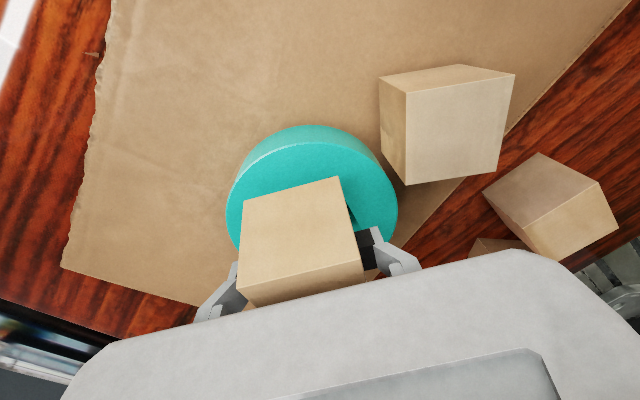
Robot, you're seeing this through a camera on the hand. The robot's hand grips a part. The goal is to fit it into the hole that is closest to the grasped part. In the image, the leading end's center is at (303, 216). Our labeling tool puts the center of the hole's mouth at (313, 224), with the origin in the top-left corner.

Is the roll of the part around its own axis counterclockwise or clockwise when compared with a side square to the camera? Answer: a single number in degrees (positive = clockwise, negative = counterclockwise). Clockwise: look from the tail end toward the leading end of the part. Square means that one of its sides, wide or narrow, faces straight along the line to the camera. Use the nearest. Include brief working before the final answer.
Across its leading end, its midline runs from (261, 227) to (346, 205)
Square to the camera, that would run from (258, 222) to (346, 211)
So it's rolled about 11° counterclockwise
=> -11

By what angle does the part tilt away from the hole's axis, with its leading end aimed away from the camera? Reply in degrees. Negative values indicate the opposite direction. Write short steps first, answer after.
Leading end at (303, 216)
50 mm back along its center line: (311, 284)
If it were straight, that would be at (304, 271)
The difference has a component of 16.4 px farther from the camera
At about 1.3 px/mm, that's 16.4 / 1.3 = 12.6 mm
Its tail end leans asin(12.6 / 50) = 15° that way, so its leading end points closer to the camera
=> -15

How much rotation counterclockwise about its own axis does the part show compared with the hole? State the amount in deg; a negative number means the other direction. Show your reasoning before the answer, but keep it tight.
Across its leading end, its midline runs from (261, 227) to (346, 205)
Matched to the hole, that would run from (266, 233) to (343, 199)
So it's rolled about 13° clockwise
=> -13

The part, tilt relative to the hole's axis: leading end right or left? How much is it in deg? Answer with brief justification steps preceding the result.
Leading end at (303, 216)
50 mm back along its center line: (311, 284)
If it were straight, that would be at (304, 271)
The difference has a component of 6.5 px right
At about 1.84 px/mm, that's 6.5 / 1.84 = 3.5 mm
Its tail end leans asin(3.5 / 50) = 4° that way, so its leading end points left
=> Left, 4°

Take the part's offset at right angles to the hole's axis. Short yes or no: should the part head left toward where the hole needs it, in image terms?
No

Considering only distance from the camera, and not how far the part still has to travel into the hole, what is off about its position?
It is too close to the camera

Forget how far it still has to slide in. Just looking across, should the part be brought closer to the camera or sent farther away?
farther away
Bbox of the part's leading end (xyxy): [243, 174, 352, 249]
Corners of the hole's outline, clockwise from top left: (257, 212), (331, 176), (364, 234), (298, 263)
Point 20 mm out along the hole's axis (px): (314, 240)
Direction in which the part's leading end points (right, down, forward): [-0.13, -0.71, 0.69]
